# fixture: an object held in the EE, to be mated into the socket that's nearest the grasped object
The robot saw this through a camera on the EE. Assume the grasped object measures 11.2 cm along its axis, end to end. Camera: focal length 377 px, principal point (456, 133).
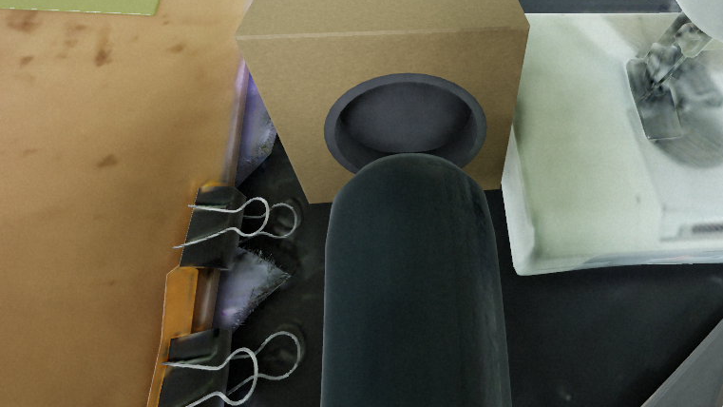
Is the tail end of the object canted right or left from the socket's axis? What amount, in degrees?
Left, 1°

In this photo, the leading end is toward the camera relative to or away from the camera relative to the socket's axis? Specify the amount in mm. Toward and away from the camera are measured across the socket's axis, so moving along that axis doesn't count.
Away, 6 mm

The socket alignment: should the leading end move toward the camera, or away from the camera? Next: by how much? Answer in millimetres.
Toward, 6 mm

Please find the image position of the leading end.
(410, 188)

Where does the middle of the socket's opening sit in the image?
(407, 137)

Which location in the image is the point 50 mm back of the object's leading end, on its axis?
(413, 345)

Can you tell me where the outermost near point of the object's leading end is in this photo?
(408, 149)

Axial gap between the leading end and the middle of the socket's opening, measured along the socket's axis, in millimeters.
19 mm

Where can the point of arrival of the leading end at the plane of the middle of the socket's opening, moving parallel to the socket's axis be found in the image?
(408, 148)
